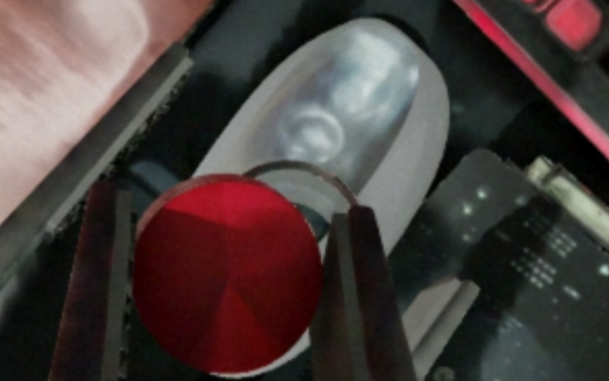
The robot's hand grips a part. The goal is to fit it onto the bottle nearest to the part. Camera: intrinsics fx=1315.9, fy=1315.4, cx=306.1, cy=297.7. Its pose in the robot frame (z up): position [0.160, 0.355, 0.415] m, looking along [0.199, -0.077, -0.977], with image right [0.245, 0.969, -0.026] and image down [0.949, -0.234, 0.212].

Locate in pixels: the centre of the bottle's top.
(284, 257)
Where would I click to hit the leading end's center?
(221, 265)
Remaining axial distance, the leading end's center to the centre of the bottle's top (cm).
Unclear from nearly end-on: roughly 0.00 to 2.00 cm. A look from the side would help.
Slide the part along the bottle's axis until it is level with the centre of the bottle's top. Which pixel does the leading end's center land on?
(224, 259)
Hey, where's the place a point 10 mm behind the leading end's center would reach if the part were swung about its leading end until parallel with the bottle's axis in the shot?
(216, 277)
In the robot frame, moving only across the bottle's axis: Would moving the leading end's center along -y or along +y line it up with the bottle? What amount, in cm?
0.99 cm +y
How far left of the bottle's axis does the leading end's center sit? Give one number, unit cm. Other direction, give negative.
1.01
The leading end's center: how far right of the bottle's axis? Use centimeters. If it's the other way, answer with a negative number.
-1.01
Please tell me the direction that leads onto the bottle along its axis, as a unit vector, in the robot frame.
[0.00, 0.00, -1.00]
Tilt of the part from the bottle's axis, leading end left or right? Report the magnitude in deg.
8° left
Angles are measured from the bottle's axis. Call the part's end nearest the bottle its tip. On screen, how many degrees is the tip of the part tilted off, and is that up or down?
4°, down
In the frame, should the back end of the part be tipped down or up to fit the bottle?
down
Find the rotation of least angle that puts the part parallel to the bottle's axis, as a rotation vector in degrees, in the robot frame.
[9, 2, 0]
